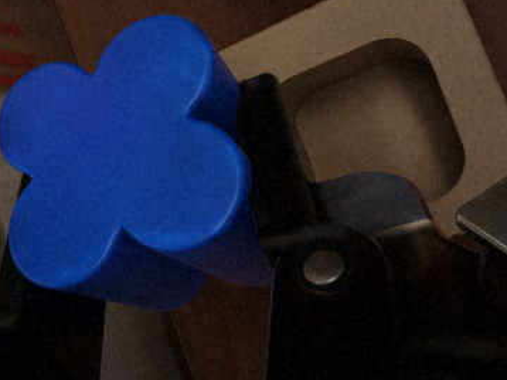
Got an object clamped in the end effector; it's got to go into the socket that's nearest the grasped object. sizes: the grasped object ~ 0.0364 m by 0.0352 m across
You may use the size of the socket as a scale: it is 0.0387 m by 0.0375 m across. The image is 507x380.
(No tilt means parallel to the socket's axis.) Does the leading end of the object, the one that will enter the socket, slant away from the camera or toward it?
away
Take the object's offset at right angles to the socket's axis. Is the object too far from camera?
Yes
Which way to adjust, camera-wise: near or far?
Near.
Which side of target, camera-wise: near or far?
Far.
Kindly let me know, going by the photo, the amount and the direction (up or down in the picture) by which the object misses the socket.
Down, 19.0 mm
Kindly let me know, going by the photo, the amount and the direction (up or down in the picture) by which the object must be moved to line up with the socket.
Up, 19.0 mm
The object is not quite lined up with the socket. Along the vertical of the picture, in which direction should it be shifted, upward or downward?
Upward
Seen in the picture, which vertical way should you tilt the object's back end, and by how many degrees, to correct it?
Down, 14°
